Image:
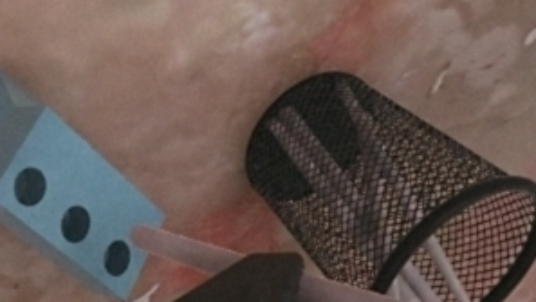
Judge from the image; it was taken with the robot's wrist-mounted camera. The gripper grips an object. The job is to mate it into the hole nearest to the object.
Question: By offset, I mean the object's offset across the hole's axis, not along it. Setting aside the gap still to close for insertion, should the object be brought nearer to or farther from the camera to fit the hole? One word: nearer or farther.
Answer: farther
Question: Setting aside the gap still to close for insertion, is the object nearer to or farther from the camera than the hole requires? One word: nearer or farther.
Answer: nearer
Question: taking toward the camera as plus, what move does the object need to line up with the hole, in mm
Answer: -4.4 mm
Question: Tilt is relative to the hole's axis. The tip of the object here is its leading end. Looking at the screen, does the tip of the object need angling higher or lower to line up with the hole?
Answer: Lower
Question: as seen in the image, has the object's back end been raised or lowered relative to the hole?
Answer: it's been lowered.
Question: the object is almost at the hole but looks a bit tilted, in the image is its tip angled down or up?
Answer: its tip is angled up.
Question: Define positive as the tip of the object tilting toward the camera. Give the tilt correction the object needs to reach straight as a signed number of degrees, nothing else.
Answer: 4
